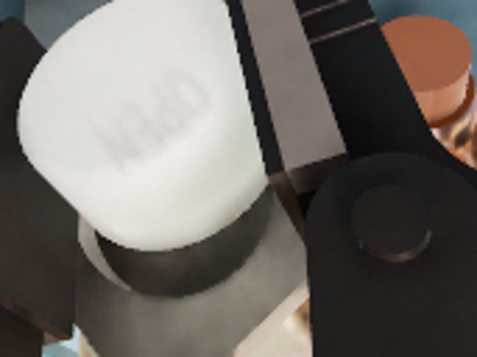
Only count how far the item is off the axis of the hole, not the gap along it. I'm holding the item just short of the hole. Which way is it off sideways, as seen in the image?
Right.
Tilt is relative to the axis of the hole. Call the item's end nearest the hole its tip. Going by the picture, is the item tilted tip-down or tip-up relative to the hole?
tip-down
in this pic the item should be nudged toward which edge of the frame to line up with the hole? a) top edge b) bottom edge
b
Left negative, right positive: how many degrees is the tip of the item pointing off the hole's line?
11°
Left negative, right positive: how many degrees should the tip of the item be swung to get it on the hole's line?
-11°
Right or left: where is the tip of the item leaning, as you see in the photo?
right
